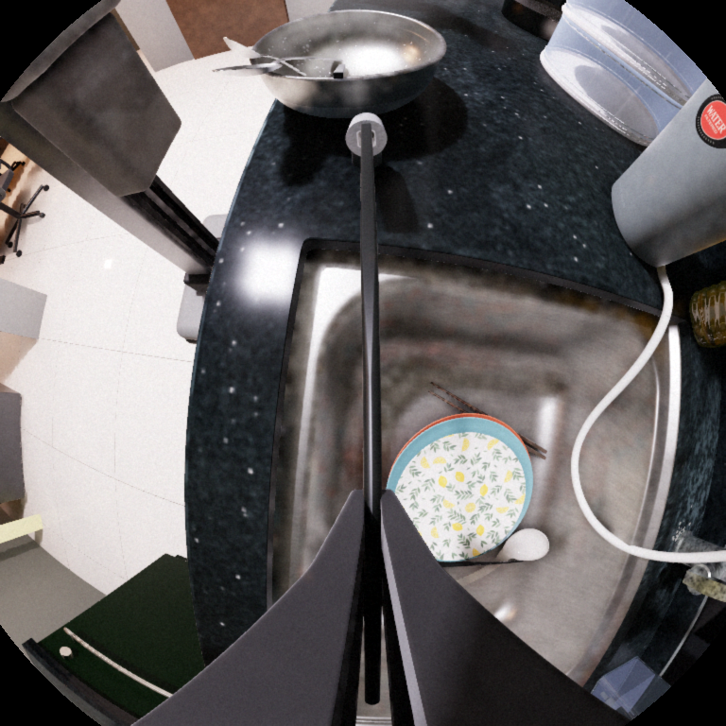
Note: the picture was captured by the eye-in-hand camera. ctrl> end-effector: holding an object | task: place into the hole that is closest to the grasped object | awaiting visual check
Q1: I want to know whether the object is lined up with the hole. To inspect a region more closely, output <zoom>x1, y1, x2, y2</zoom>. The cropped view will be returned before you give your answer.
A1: <zoom>320, 70, 420, 170</zoom>
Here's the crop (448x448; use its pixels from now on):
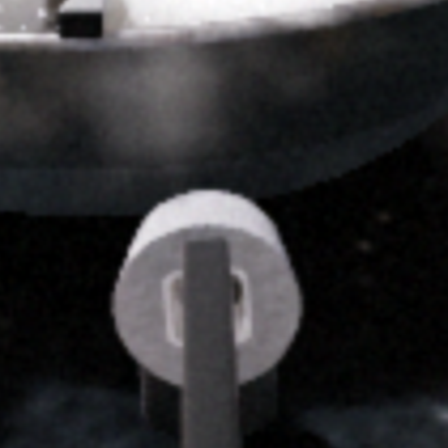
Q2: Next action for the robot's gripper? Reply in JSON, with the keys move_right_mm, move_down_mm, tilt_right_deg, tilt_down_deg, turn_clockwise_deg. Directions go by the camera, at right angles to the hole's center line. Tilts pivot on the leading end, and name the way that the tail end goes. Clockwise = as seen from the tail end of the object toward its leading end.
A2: {"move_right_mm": 0.0, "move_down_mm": 9.5, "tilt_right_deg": -1, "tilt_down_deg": -16, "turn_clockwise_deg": 1}
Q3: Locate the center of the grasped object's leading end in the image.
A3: [207, 256]
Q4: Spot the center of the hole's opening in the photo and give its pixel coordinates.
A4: [207, 307]
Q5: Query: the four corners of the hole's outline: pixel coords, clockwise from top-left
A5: [167, 277], [241, 272], [246, 338], [173, 342]
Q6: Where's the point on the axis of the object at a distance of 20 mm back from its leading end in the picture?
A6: [209, 319]
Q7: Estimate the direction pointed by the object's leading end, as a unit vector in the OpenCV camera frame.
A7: [0.00, -0.92, 0.39]
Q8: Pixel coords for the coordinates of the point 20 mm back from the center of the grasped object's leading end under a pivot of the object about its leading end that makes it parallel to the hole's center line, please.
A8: [207, 278]
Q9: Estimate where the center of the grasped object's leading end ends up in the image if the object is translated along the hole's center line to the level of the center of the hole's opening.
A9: [207, 244]
